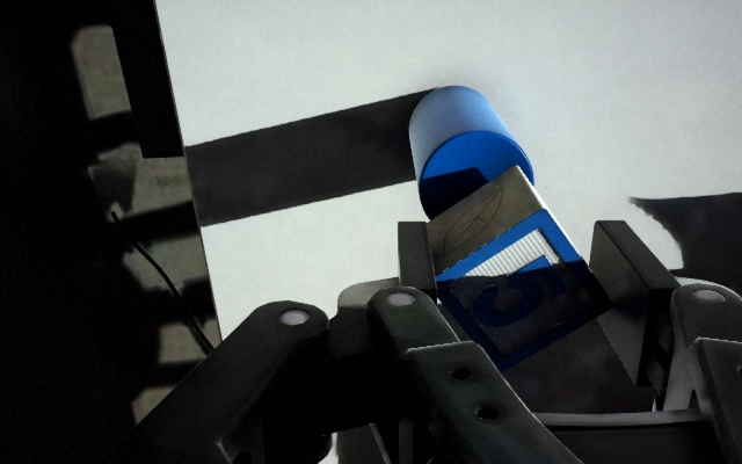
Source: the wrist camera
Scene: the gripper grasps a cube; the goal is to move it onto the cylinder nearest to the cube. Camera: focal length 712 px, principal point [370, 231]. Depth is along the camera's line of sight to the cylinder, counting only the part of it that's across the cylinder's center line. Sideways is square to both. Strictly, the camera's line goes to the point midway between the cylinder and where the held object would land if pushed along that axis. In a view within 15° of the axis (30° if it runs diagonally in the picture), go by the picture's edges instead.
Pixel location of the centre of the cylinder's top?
[476, 188]
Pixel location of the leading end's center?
[497, 240]
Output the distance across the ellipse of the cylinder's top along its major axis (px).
118 px
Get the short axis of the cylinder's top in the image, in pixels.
108 px
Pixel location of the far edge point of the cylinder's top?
[495, 237]
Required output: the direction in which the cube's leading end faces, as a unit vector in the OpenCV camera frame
[0.00, -0.39, 0.92]
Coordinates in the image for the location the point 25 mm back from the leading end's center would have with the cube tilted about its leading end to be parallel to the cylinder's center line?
[514, 284]
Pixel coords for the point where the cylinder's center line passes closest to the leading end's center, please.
[479, 195]
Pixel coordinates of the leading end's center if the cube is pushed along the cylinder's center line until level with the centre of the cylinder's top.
[494, 232]
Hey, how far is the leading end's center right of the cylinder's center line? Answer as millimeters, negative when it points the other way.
0
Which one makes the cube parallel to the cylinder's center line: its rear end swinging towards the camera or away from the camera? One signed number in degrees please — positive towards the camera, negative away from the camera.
1
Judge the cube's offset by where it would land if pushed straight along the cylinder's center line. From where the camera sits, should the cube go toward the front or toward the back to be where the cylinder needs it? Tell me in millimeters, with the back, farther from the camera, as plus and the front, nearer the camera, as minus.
-13 mm
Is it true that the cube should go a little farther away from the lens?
No
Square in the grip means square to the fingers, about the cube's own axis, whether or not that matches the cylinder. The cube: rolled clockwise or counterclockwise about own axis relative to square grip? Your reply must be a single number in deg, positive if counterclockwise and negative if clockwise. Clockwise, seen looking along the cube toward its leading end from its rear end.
36
